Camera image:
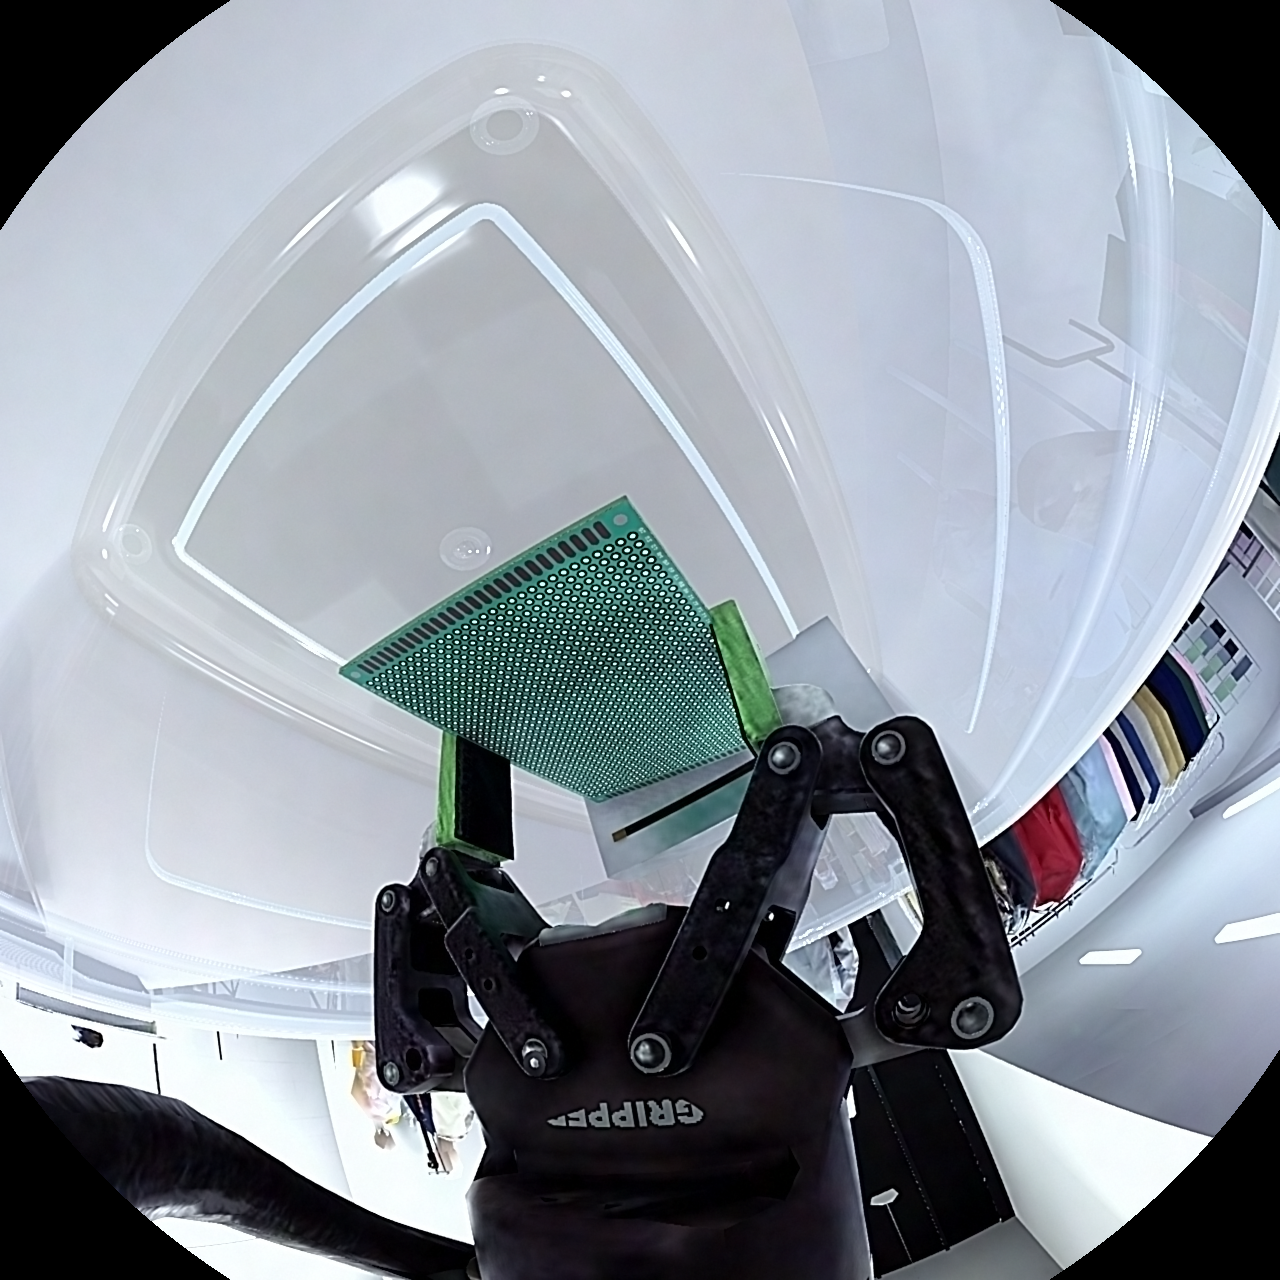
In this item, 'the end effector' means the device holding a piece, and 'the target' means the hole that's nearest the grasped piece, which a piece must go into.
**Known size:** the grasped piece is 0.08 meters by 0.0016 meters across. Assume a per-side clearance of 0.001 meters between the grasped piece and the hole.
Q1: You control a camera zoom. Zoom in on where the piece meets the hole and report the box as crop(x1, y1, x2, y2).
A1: crop(250, 490, 810, 1050)
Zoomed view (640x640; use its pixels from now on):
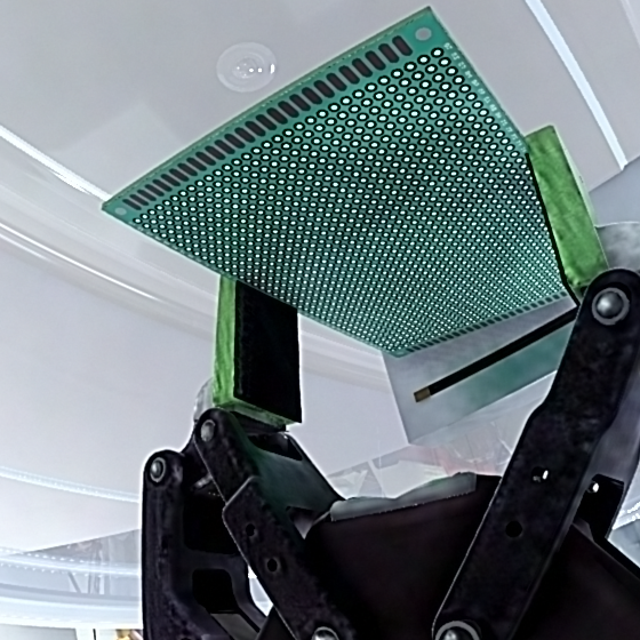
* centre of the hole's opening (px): (530, 338)
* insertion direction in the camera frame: [0.47, 0.46, 0.75]
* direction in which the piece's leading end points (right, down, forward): [0.46, 0.47, 0.75]
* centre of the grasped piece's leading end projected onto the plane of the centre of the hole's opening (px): (513, 327)
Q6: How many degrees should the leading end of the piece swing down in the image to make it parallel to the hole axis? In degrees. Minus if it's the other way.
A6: 0
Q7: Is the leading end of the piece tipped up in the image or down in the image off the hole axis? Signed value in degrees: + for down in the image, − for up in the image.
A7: 0
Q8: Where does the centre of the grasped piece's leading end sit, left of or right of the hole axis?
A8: left
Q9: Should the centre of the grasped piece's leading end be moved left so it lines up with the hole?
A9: no
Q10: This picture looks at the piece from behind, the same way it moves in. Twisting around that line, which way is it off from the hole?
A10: Clockwise.
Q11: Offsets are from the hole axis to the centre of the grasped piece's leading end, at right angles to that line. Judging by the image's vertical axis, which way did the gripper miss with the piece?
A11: Up
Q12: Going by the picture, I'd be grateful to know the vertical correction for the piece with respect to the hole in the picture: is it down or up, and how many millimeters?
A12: Down, 4.9 mm
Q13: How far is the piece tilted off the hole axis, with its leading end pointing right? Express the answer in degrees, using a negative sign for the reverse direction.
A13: -1
